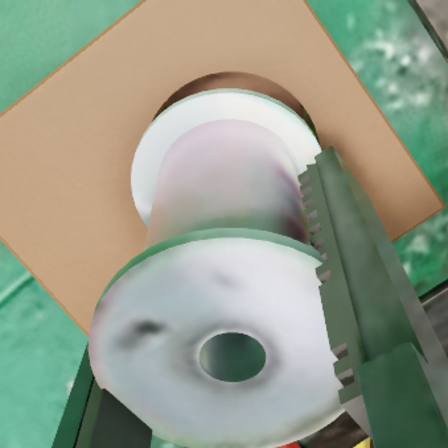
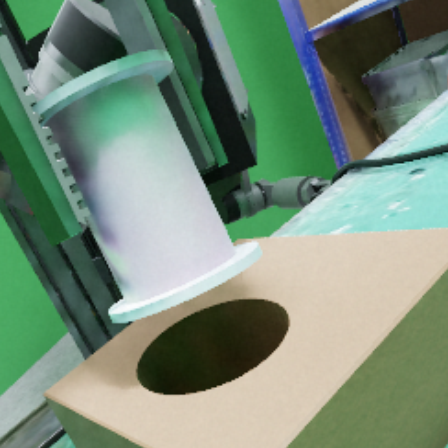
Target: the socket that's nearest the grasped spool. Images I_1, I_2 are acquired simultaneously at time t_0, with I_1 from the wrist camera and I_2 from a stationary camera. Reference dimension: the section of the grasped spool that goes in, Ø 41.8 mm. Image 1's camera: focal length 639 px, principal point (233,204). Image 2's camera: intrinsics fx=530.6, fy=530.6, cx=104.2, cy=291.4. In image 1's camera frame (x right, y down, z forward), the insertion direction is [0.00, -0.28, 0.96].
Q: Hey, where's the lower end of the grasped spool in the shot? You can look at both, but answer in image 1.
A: (228,180)
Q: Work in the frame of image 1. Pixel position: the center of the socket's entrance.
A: (232,161)
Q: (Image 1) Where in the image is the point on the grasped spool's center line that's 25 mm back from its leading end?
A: (228,242)
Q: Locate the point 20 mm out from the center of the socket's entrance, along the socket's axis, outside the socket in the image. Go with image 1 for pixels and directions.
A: (231,181)
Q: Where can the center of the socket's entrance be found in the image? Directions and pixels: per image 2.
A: (209,342)
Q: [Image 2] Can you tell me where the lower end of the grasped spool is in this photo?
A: (184,286)
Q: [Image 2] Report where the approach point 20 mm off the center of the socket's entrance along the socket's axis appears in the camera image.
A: (179,279)
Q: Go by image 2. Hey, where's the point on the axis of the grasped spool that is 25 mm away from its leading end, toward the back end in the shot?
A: (143,198)
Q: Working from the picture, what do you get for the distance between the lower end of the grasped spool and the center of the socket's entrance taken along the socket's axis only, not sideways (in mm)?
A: 17.6
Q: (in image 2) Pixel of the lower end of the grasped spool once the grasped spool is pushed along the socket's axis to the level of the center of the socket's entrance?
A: (211,341)
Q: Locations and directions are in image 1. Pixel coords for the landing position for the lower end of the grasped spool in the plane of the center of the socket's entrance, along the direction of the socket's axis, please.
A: (229,162)
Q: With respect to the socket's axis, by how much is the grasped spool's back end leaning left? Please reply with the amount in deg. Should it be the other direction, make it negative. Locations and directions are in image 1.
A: -0.5
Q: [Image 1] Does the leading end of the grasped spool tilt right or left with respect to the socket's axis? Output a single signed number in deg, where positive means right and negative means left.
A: -0.5
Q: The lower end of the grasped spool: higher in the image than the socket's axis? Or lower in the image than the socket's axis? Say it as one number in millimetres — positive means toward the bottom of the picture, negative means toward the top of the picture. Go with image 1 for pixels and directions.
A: 0.3
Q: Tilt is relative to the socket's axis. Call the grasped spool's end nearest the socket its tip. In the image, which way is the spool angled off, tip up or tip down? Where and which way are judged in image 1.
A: Tip up
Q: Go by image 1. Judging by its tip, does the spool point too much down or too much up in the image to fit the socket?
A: up
